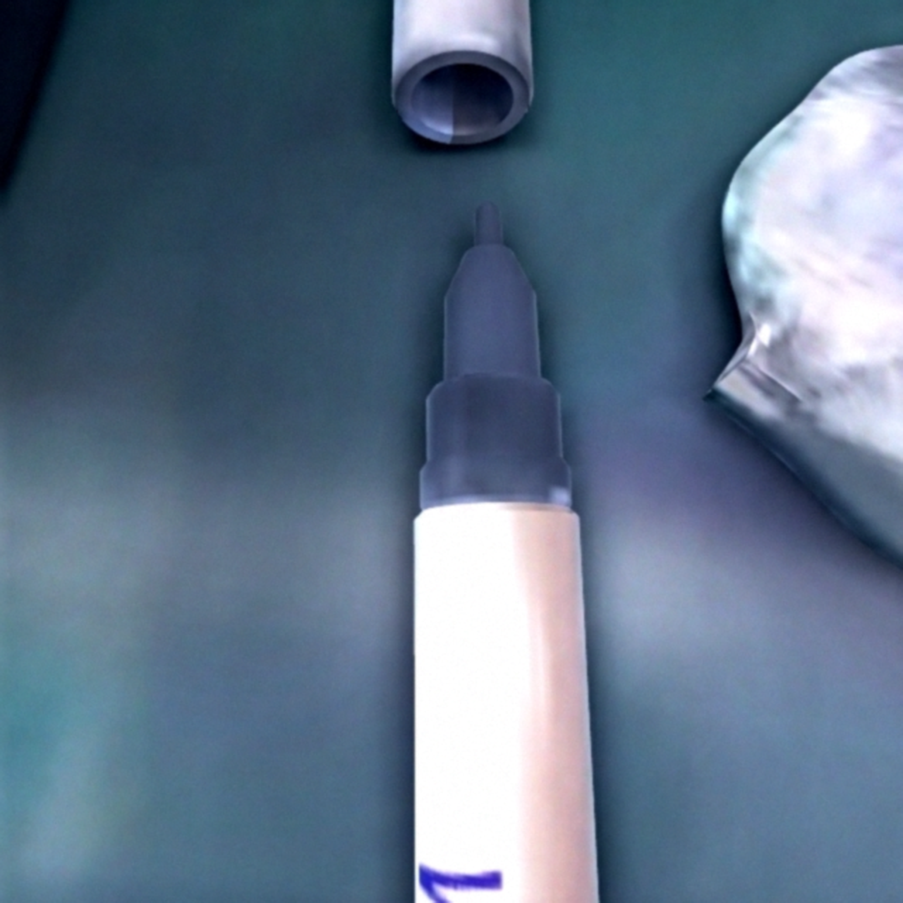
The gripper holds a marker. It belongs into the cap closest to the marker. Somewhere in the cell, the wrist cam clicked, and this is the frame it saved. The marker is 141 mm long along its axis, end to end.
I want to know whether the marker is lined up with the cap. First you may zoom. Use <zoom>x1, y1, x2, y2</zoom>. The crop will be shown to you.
<zoom>180, 70, 660, 550</zoom>
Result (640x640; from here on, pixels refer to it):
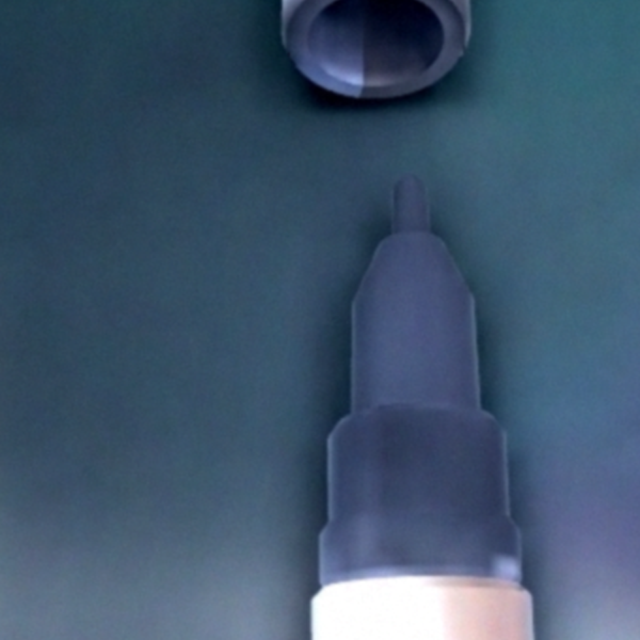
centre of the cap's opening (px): (375, 41)
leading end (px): (409, 173)
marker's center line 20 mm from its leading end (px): (415, 407)
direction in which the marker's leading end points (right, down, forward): [-0.01, -0.98, 0.20]
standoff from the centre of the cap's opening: 10.6 mm
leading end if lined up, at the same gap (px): (377, 160)
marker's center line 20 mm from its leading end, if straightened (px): (413, 408)
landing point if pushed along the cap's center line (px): (406, 57)

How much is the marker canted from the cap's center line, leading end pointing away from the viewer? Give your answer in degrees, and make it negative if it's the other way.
1

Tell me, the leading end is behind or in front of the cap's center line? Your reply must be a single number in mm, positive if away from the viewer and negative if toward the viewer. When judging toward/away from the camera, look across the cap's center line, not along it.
2.1

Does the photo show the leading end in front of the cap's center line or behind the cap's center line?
behind

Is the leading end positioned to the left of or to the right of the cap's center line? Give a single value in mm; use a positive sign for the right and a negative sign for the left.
2.6

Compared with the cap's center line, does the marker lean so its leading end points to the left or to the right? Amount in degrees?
0°

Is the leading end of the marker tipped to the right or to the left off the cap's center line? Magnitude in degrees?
0°
